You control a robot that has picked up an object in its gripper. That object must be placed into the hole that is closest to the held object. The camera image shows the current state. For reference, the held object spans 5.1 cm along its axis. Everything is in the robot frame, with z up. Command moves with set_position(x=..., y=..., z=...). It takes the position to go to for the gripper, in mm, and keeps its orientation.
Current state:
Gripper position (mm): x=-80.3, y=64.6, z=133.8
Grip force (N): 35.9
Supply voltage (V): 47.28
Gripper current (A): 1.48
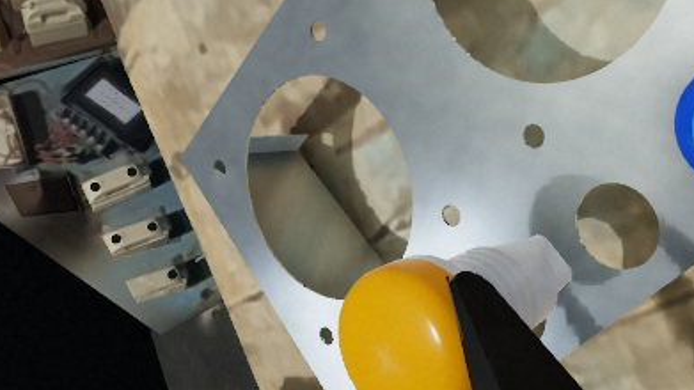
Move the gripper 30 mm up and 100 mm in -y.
set_position(x=-80.3, y=-35.4, z=163.8)

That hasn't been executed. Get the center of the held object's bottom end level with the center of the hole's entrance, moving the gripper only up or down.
set_position(x=-80.3, y=64.6, z=103.5)

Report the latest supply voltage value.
47.28 V
